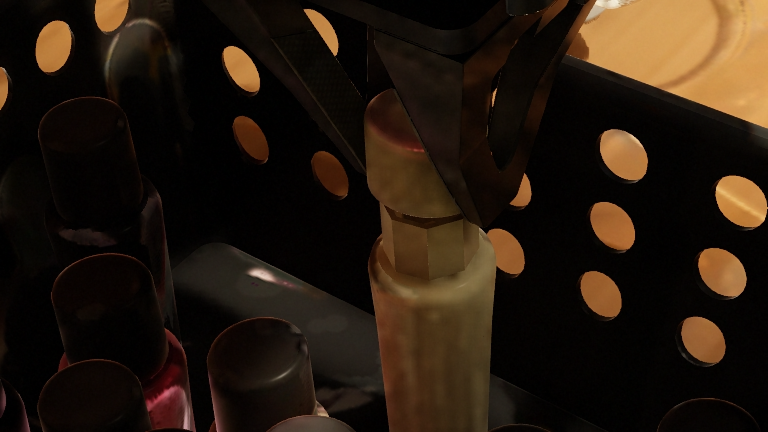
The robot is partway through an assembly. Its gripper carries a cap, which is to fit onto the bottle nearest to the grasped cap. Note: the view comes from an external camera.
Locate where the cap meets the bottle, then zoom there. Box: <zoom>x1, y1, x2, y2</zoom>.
<zoom>350, 80, 520, 250</zoom>
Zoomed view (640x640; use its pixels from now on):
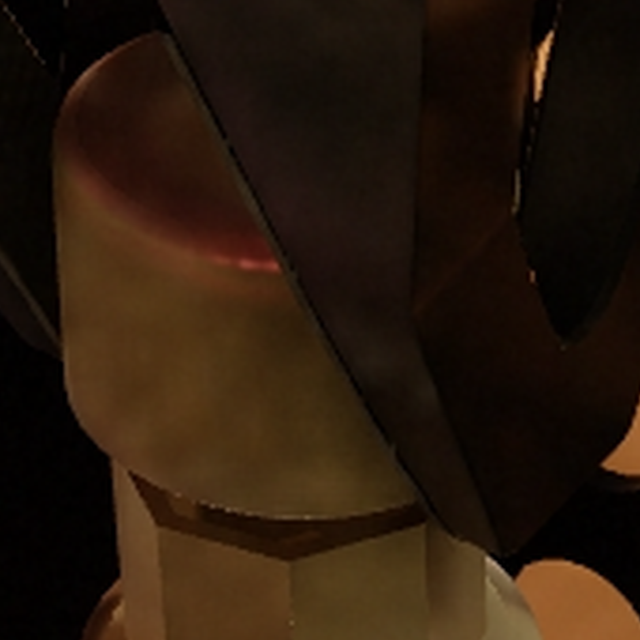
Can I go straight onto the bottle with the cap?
Not yet. Swing the cap's upper end 2 degrees left and 3 degrees to the near side, pivoting on its lower end. Then slide it straight on.
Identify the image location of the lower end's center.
(296, 392)
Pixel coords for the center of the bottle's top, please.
(295, 437)
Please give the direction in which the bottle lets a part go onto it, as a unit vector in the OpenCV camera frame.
[0.06, 0.75, 0.66]
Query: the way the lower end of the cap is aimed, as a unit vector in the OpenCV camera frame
[0.02, 0.78, 0.62]
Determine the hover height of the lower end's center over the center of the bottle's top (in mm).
3.8
